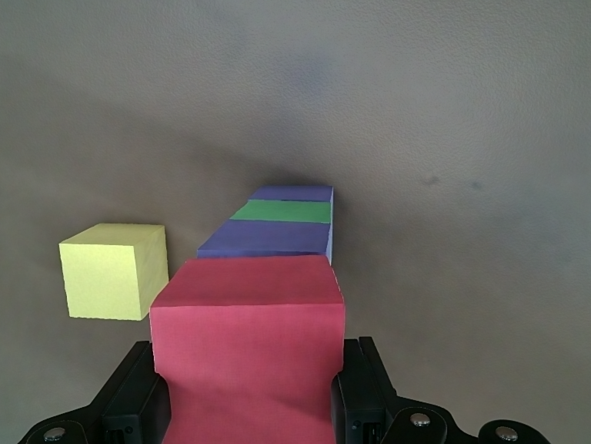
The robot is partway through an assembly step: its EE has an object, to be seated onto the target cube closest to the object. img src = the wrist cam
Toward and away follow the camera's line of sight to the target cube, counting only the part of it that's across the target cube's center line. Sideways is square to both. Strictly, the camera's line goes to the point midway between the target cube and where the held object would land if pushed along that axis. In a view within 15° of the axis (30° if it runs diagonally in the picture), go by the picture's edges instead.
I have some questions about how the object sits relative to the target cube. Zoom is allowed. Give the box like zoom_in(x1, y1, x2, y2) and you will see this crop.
zoom_in(80, 124, 400, 444)
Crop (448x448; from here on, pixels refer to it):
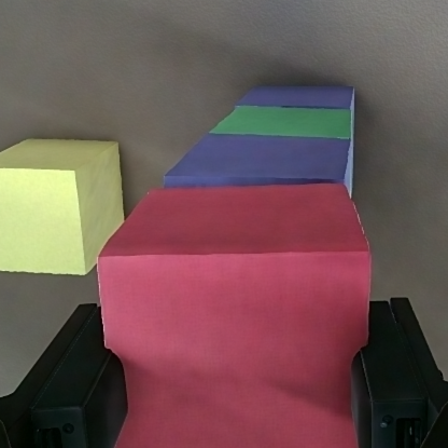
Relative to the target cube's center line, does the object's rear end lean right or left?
right
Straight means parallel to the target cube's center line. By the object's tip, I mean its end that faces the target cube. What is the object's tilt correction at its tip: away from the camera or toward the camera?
The tip needs 6.5° toward the camera.
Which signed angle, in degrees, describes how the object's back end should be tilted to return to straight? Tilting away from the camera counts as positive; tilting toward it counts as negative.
+6.5°
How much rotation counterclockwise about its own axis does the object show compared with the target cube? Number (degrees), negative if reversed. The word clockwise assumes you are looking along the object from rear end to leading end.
1.1
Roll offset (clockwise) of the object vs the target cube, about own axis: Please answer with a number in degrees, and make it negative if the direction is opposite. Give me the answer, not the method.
-1.1
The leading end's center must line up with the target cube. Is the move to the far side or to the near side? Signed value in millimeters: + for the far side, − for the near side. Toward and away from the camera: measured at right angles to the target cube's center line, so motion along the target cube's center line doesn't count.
-0.1
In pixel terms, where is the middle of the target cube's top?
(254, 264)
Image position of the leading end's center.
(250, 276)
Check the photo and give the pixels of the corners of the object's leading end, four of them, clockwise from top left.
(148, 187), (345, 181), (346, 359), (159, 366)
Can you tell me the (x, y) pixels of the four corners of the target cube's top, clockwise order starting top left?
(161, 173), (346, 178), (343, 351), (171, 341)
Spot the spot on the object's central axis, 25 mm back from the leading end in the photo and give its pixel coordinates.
(246, 312)
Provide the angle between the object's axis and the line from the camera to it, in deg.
23.1°
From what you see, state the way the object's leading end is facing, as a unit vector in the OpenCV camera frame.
[-0.04, -0.18, 0.98]
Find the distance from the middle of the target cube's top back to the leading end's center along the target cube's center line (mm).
8.1 mm
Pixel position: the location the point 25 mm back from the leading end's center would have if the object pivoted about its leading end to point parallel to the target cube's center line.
(234, 318)
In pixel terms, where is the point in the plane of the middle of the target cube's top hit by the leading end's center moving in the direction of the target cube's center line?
(254, 265)
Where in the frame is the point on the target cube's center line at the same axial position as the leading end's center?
(249, 275)
